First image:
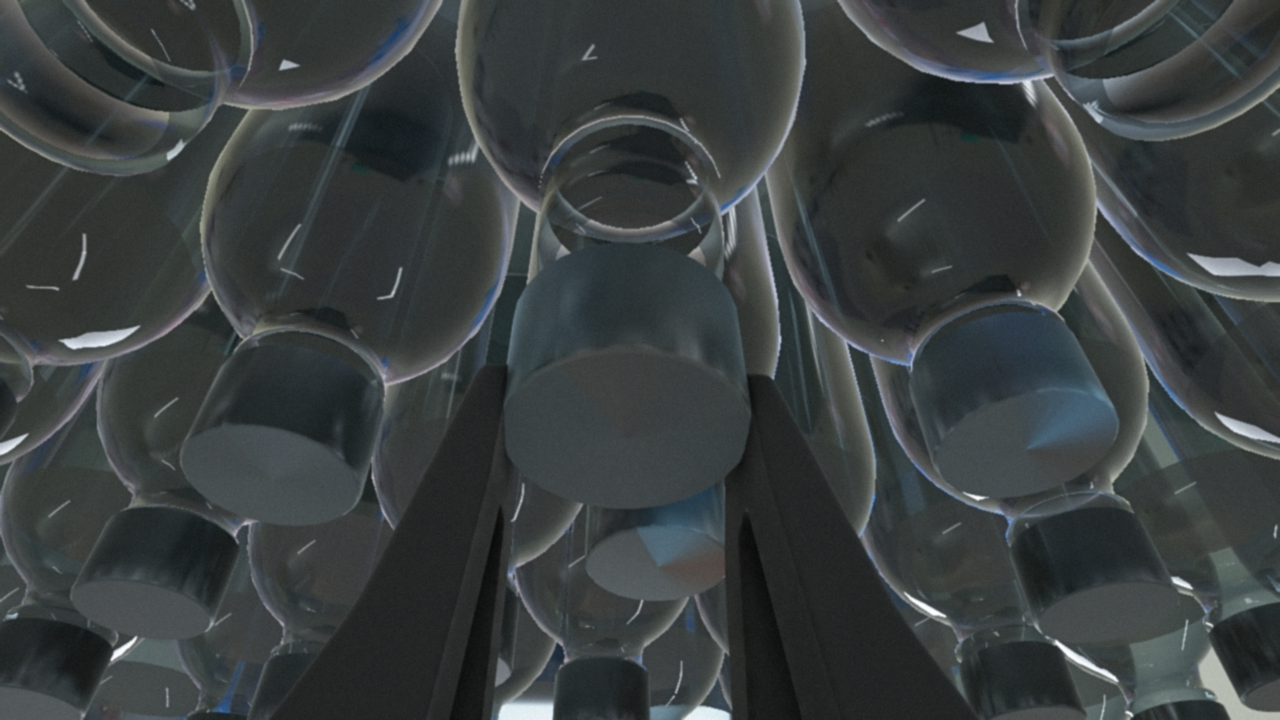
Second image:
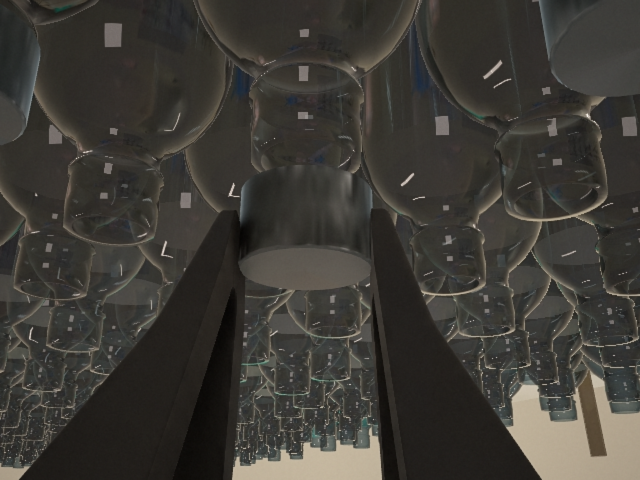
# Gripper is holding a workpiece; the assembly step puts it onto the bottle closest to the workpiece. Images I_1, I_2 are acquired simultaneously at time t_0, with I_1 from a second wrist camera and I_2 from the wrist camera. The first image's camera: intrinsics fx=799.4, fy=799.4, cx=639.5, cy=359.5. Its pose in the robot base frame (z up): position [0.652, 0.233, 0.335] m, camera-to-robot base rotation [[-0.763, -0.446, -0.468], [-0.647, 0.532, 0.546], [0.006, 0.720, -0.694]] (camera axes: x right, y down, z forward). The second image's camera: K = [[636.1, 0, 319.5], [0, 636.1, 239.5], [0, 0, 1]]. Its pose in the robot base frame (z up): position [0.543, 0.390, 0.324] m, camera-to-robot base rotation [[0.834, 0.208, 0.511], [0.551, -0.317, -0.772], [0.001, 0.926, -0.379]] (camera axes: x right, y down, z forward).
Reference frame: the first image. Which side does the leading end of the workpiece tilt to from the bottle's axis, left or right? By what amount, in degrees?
0°

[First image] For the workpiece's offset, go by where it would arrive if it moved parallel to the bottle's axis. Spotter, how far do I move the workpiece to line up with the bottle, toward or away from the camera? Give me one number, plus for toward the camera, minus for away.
+2 mm

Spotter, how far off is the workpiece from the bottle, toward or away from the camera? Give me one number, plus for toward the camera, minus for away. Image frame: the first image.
-2 mm
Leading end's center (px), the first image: (626, 332)
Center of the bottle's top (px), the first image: (630, 275)
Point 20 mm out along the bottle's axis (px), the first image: (629, 388)
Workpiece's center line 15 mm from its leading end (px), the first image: (626, 425)
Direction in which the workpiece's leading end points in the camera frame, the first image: [-0.01, -0.71, 0.70]
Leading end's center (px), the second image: (306, 195)
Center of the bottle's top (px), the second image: (306, 162)
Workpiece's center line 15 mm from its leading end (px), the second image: (306, 261)
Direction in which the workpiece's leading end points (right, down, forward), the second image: [0.00, -0.93, 0.37]
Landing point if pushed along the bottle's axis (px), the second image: (307, 158)
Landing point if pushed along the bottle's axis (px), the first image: (626, 285)
